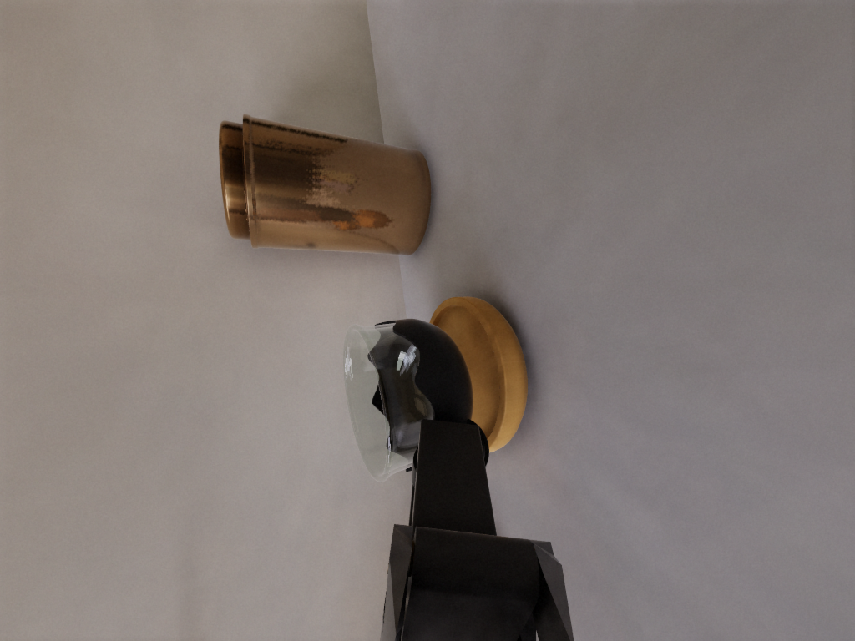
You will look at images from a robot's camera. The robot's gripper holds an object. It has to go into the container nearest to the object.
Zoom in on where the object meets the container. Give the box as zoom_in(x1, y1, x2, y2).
zoom_in(330, 240, 650, 560)
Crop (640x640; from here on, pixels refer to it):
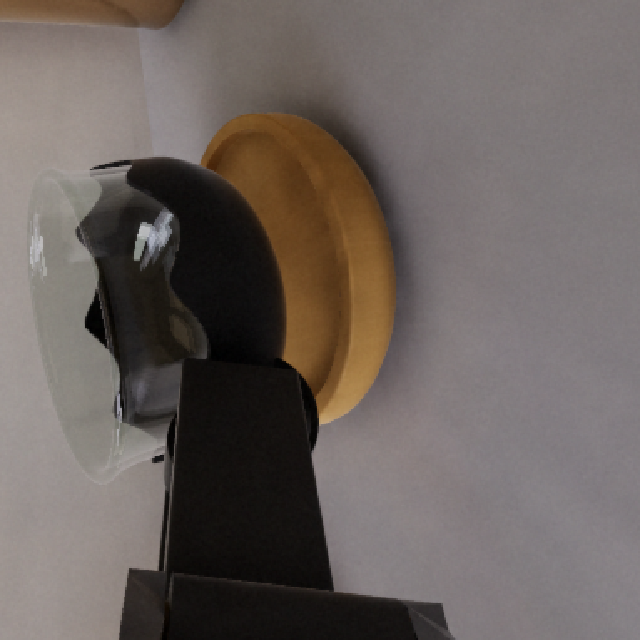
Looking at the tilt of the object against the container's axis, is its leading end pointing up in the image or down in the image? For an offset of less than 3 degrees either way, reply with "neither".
up
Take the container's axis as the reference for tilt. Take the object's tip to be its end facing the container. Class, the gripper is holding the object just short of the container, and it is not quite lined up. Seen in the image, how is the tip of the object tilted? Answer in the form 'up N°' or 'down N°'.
up 4°
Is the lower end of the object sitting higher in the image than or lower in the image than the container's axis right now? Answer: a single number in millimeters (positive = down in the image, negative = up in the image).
3
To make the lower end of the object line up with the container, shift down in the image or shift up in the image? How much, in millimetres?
3 mm up
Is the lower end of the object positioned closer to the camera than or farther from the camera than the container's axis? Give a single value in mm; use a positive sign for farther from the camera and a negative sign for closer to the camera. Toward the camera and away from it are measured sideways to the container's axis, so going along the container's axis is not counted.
-9
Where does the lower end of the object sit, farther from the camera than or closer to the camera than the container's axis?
closer
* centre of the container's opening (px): [252, 268]
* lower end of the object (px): [232, 282]
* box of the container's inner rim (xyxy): [193, 130, 338, 414]
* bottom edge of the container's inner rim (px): [274, 413]
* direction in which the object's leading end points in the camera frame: [0.89, -0.12, 0.44]
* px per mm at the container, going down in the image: 3.4
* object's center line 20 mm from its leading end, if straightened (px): [165, 292]
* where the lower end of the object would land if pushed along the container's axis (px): [269, 277]
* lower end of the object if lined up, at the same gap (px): [216, 272]
